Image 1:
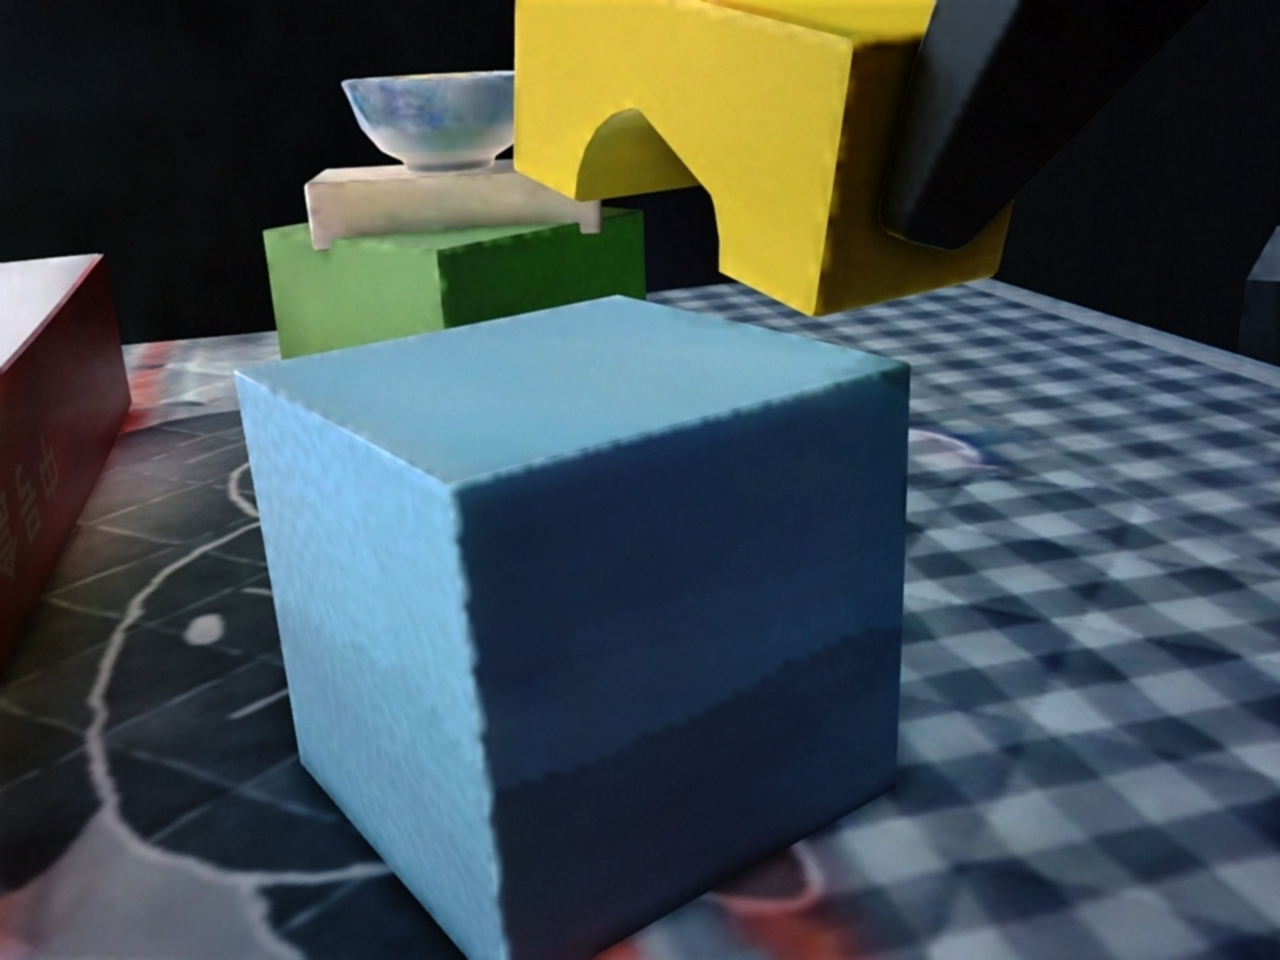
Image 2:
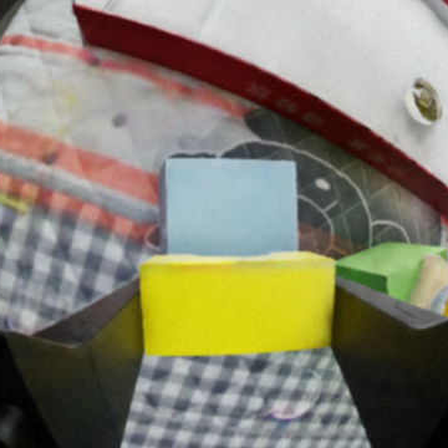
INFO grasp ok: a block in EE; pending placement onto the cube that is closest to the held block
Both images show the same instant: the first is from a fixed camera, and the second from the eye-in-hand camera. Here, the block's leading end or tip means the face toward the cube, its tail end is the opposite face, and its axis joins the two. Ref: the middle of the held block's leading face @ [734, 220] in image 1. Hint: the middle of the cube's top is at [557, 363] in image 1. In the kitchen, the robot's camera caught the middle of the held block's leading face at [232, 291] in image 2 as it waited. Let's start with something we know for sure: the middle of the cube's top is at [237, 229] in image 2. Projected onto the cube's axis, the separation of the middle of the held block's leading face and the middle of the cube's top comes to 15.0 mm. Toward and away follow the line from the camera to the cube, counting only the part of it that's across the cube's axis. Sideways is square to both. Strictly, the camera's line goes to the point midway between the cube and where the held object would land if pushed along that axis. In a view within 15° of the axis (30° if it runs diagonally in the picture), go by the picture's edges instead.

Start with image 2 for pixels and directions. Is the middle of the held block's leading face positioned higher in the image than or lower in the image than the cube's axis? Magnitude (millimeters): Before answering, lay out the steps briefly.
Leading end at [232, 291], cube at [237, 229]
Gap along the axis ≈ 15.0 mm
Pushed straight on, it lands at [223, 283]
Its miss has a component of 56.0 px toward the bottom of the picture
Scale that way ≈ 2.37 px/mm
Offset = 56.0 / 2.37 = 23.6 mm
So: 23.6 mm lower

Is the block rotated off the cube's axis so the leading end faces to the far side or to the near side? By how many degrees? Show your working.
Leading end at [232, 291]
20 mm back along its center line: [238, 304]
If it were straight, that would be at [250, 304]
The difference has a component of 10.5 px to the near side
At about 2.9 px/mm, that's 10.5 / 2.9 = 3.6 mm
Its tail end leans asin(3.6 / 20) = 10° that way, so its leading end points to the far side
So: 10° to the far side
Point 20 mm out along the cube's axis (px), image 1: [545, 195]
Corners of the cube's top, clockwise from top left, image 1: [228, 366], [618, 292], [914, 360], [448, 488]
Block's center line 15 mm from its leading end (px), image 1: [747, 95]
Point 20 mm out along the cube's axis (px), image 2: [253, 230]
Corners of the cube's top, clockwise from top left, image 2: [164, 157], [296, 160], [299, 293], [170, 305]
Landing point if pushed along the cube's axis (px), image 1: [736, 339]

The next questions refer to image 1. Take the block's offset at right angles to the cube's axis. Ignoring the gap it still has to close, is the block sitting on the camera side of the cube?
No

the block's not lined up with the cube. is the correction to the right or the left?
to the left

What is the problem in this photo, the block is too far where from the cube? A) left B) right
B
